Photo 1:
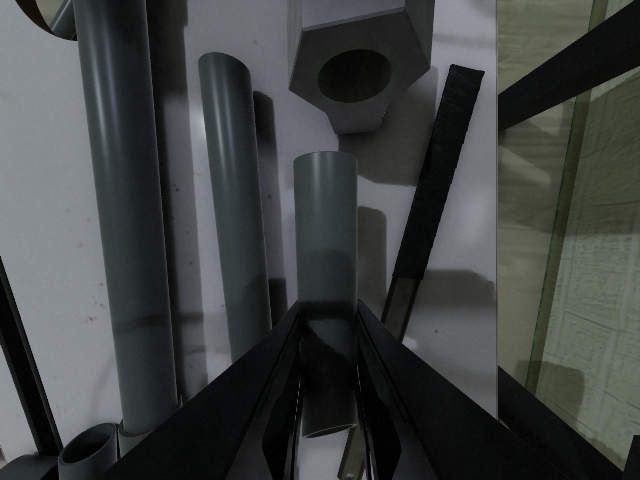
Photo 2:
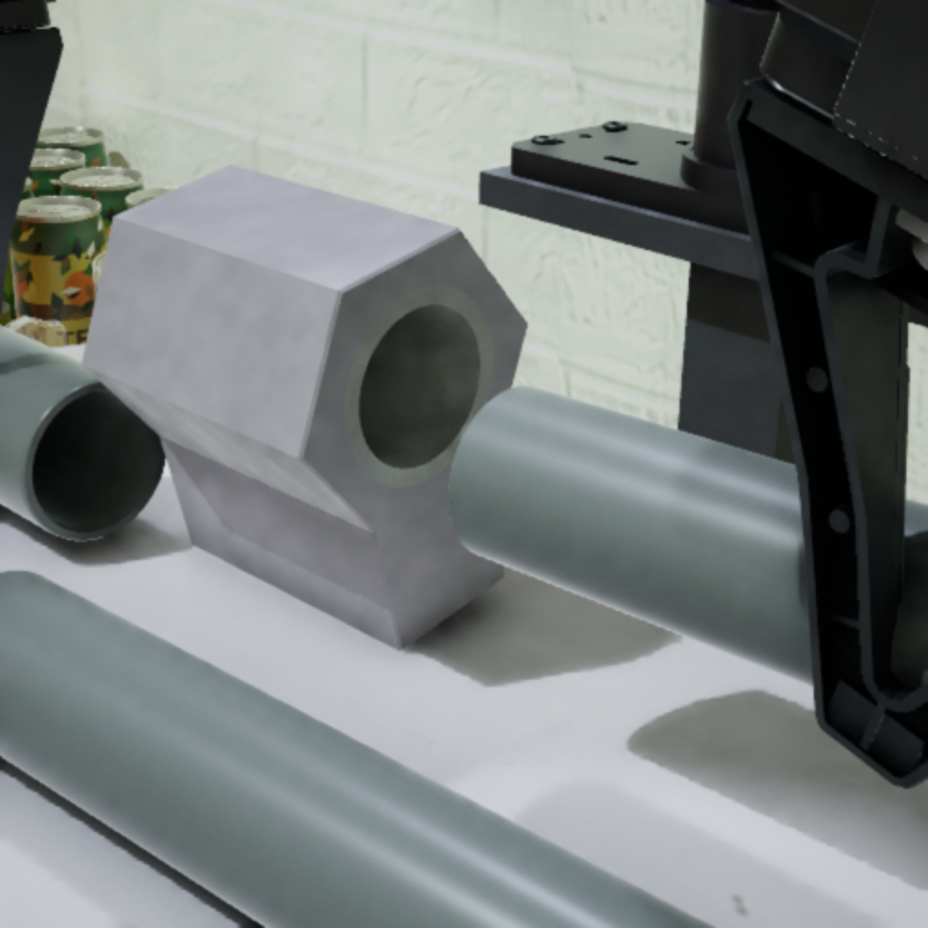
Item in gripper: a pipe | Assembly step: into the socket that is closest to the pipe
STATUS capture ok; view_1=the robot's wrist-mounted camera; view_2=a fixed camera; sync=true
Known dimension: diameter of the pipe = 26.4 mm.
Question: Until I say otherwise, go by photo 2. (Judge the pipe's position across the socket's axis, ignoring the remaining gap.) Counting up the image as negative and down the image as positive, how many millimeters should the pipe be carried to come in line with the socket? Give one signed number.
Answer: -7 mm
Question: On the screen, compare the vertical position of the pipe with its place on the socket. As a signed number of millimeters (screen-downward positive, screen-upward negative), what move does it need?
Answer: -7 mm
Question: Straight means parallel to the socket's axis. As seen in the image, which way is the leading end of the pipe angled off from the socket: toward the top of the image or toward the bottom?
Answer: bottom
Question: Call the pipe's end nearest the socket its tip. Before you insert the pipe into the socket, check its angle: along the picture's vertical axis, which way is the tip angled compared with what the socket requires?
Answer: Down
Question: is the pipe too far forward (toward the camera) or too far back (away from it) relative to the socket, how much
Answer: too far forward, 8 mm
